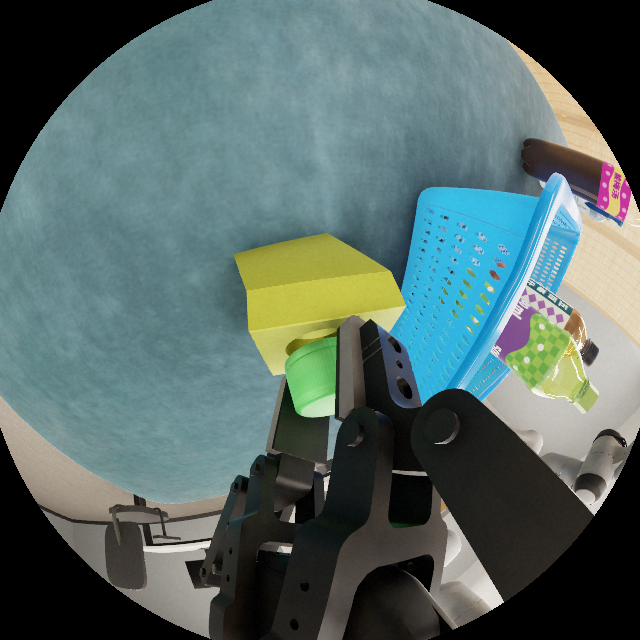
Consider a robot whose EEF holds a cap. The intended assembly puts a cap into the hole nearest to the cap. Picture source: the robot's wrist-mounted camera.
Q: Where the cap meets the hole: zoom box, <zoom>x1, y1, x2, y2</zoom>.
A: <zoom>230, 260, 390, 420</zoom>
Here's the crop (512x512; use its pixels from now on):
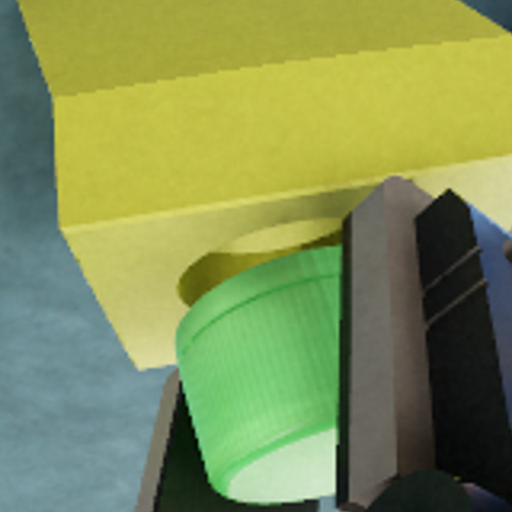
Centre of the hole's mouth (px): (292, 273)
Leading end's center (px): (300, 319)
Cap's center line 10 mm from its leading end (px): (323, 394)
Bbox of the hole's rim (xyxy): [177, 218, 404, 317]
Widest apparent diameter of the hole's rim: 233 px
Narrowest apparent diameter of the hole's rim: 87 px
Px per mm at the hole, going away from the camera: 2.7
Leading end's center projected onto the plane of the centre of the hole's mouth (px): (283, 242)

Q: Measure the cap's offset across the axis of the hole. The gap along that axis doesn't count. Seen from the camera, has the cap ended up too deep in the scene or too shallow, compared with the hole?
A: Too shallow

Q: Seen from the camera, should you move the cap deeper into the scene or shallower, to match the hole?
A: Deeper

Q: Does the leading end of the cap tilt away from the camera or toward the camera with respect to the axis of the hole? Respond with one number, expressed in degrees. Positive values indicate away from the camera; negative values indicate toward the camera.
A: 9

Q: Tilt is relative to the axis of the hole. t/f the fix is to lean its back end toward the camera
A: false

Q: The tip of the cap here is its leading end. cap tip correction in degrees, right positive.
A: 4

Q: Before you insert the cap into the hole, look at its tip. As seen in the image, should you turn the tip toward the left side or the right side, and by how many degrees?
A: The right side, 4 degrees
